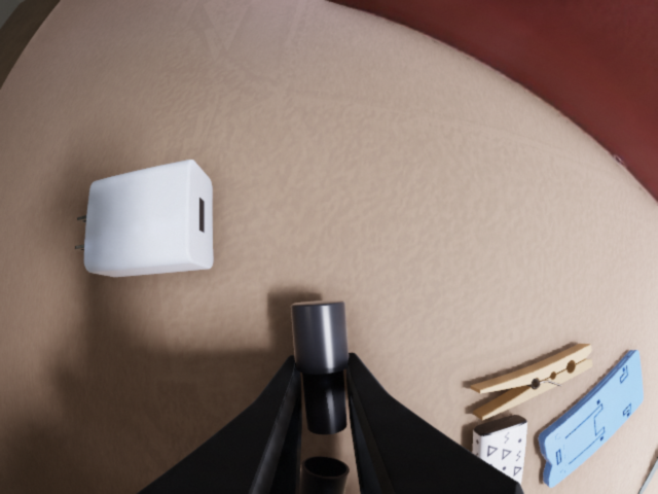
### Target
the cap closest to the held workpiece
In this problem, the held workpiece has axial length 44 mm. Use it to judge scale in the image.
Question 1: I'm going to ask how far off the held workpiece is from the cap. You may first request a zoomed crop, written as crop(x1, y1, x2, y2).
crop(160, 224, 430, 494)
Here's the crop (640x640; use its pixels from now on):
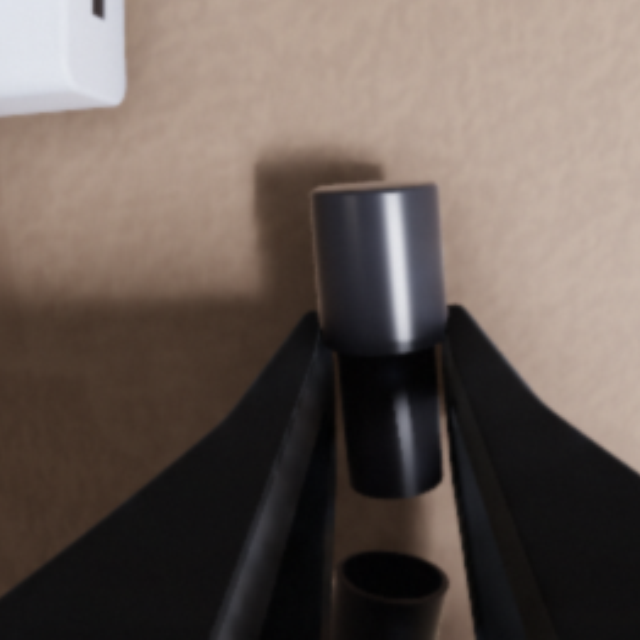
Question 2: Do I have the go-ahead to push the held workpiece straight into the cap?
Not yet. Swing the held workpiece's back end 12° right and 5° to the far side, pivoting on its leading end. Shift the held workpiece 2.0 mm right and 2.7 mm to the far side. Then guide it straight in.
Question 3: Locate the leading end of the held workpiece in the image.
(396, 478)
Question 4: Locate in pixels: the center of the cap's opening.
(392, 574)
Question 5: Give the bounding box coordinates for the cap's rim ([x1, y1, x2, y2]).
[341, 551, 442, 599]
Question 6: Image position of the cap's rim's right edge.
(442, 581)
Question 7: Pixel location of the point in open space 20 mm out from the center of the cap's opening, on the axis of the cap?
(412, 462)
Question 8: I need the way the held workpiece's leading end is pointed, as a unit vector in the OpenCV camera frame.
[0.07, 0.99, -0.11]
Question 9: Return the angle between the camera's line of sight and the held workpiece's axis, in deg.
64
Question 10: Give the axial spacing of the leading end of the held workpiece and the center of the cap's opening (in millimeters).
18.1
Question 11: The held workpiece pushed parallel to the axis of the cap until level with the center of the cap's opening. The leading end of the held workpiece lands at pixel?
(378, 580)
